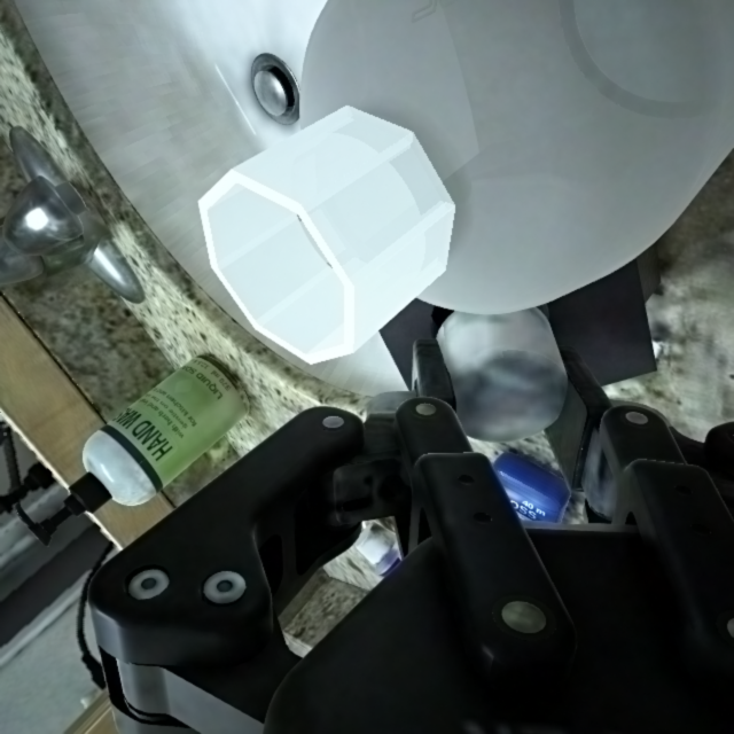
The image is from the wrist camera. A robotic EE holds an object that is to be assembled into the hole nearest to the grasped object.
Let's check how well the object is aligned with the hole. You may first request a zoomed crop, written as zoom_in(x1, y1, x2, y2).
zoom_in(350, 230, 580, 460)
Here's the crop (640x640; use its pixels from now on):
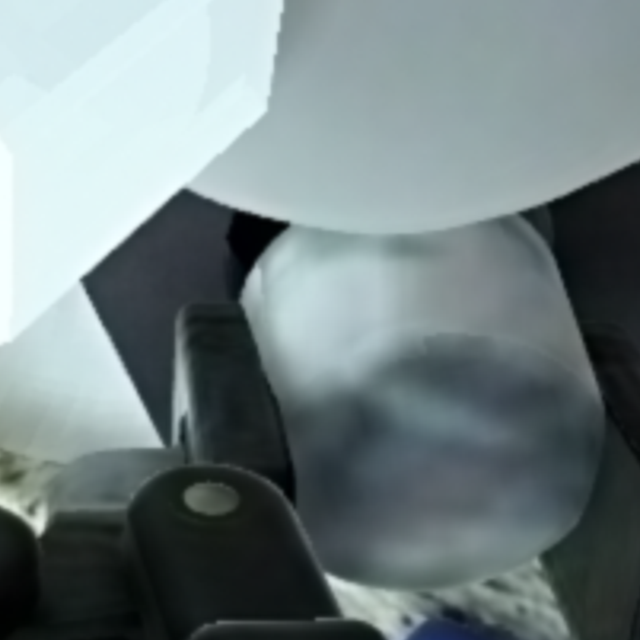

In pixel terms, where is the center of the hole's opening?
(386, 259)

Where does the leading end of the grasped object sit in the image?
(397, 318)

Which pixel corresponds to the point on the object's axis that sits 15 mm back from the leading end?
(419, 422)

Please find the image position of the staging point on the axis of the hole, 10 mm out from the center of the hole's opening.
(399, 318)

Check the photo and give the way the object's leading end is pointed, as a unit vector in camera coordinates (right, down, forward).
[0.02, -0.64, 0.77]

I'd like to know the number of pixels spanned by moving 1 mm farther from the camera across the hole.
8.1

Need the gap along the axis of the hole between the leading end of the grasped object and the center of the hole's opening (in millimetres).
12.5

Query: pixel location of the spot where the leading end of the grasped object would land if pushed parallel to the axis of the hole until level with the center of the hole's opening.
(381, 245)

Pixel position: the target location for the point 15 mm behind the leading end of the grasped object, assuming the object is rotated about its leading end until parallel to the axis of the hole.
(420, 419)

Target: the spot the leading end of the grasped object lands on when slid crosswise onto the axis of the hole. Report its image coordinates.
(402, 333)

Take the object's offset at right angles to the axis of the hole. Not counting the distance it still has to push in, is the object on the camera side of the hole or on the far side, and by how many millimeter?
On the camera side, 1.9 mm.

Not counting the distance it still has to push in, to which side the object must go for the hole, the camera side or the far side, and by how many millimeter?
To the far side, 1.9 mm.

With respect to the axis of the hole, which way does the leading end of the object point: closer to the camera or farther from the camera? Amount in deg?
1° closer
